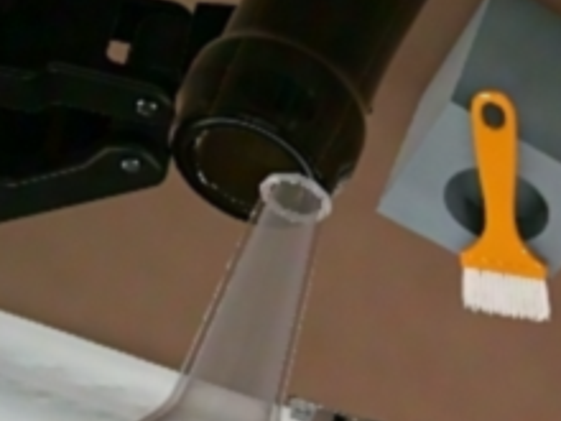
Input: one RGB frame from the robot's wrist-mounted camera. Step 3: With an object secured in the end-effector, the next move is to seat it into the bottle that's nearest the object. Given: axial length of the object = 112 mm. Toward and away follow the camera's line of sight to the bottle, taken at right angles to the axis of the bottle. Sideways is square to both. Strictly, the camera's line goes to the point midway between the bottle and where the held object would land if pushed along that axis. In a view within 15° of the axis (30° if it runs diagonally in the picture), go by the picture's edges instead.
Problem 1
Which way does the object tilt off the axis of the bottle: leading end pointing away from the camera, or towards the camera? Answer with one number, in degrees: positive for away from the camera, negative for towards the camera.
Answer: -0.7
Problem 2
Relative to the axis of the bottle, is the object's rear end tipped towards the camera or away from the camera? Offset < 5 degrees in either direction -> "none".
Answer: none
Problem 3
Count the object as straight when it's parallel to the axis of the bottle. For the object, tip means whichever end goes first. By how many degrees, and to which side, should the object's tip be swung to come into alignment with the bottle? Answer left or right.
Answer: 4.7 degrees, right
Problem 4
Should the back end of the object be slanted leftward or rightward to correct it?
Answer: It should be slanted leftward.
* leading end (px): [296, 194]
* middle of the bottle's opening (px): [247, 174]
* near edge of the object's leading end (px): [307, 175]
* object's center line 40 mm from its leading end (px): [228, 395]
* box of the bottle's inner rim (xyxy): [191, 130, 303, 214]
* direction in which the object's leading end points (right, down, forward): [0.19, -0.86, 0.48]
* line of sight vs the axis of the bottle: 53.5 degrees
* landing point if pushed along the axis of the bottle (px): [300, 187]
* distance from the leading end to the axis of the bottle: 9.5 mm
